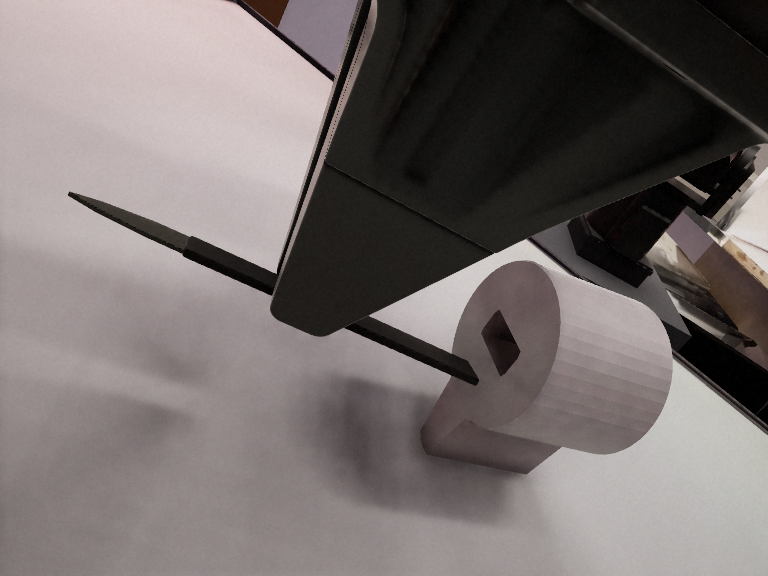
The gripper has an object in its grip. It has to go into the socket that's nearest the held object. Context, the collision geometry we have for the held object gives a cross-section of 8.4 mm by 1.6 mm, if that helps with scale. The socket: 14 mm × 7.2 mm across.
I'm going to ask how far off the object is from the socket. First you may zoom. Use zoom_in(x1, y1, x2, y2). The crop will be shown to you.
zoom_in(360, 240, 610, 490)
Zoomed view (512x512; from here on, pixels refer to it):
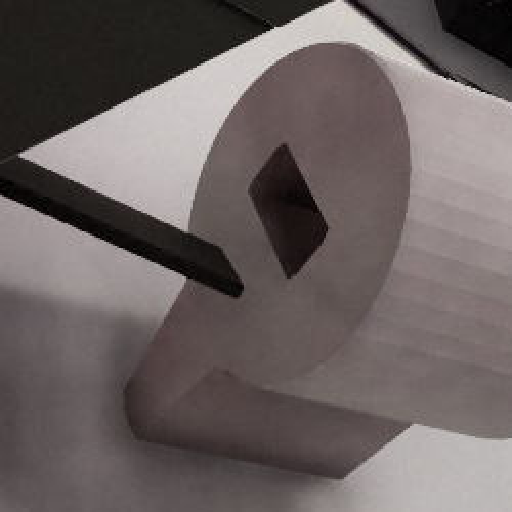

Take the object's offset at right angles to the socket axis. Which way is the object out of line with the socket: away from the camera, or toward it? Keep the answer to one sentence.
It is out of line toward the camera.

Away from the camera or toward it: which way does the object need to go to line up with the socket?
away

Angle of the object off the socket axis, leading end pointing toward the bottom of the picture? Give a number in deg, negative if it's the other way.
+8

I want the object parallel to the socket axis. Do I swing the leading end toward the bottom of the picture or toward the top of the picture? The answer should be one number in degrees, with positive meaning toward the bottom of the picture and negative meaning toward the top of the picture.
-8

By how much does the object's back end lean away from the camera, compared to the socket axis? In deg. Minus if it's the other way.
+6

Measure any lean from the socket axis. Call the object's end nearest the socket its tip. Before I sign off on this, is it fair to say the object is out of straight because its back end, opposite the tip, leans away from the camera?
Yes

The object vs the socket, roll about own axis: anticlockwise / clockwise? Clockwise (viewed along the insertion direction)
Anticlockwise
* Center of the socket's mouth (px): (286, 209)
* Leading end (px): (230, 273)
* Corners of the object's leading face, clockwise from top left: (222, 247), (247, 287), (238, 301), (214, 260)
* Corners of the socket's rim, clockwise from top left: (284, 138), (330, 232), (288, 283), (246, 188)
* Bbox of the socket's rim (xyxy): [246, 138, 330, 283]
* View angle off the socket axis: 54°
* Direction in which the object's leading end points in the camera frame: [0.86, 0.41, 0.30]
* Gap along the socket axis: 5 mm
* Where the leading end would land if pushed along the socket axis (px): (270, 284)
